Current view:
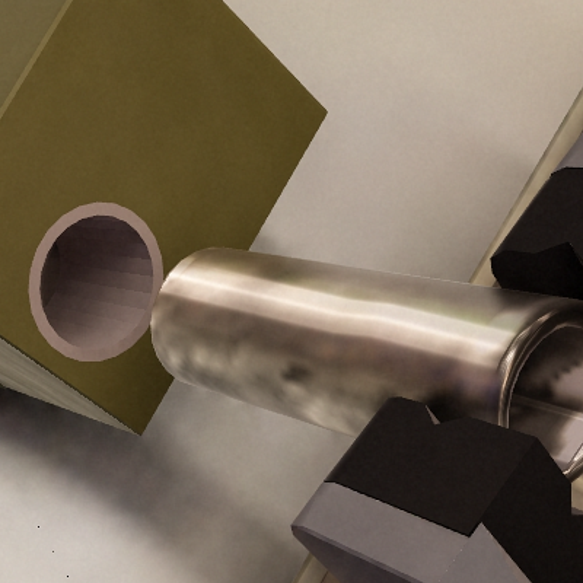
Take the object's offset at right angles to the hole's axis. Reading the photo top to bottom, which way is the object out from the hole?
Toward the bottom
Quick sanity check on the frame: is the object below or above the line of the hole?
Below
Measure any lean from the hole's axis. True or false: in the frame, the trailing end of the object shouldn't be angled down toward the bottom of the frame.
True
